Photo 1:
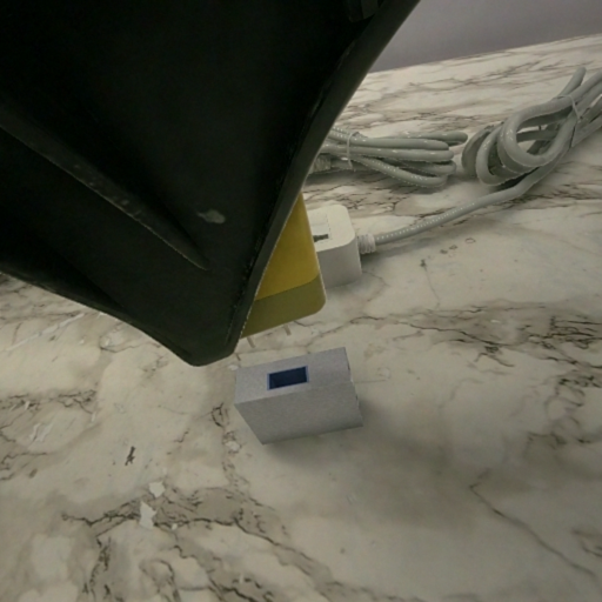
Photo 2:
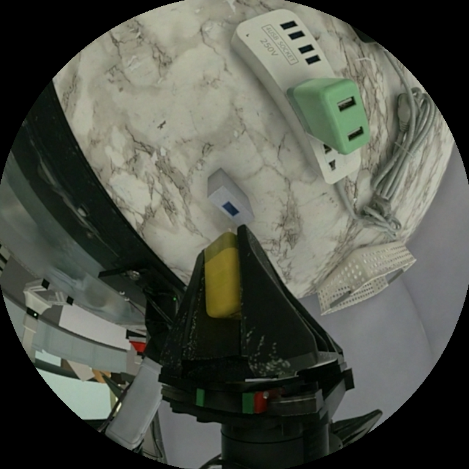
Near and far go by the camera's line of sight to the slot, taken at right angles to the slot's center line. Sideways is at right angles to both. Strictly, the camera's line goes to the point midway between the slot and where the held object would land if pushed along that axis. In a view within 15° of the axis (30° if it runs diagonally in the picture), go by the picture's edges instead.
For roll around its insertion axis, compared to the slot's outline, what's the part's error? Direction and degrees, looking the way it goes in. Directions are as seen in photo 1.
Counterclockwise 10°
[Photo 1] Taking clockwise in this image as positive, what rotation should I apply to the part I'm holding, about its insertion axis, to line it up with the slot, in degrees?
+10°
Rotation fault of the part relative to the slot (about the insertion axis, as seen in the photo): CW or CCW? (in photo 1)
CCW
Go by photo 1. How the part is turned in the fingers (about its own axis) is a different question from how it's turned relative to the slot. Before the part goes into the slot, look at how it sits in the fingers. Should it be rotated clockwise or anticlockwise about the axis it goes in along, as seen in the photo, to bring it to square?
It should be rotated clockwise.
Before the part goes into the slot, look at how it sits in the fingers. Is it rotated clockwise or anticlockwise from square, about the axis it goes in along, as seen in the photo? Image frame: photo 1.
It's rotated anticlockwise from square.
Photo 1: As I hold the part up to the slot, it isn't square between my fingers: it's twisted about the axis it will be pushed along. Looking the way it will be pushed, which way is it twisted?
Counterclockwise
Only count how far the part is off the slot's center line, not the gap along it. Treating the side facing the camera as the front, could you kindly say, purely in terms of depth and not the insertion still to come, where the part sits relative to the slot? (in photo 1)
In front of it
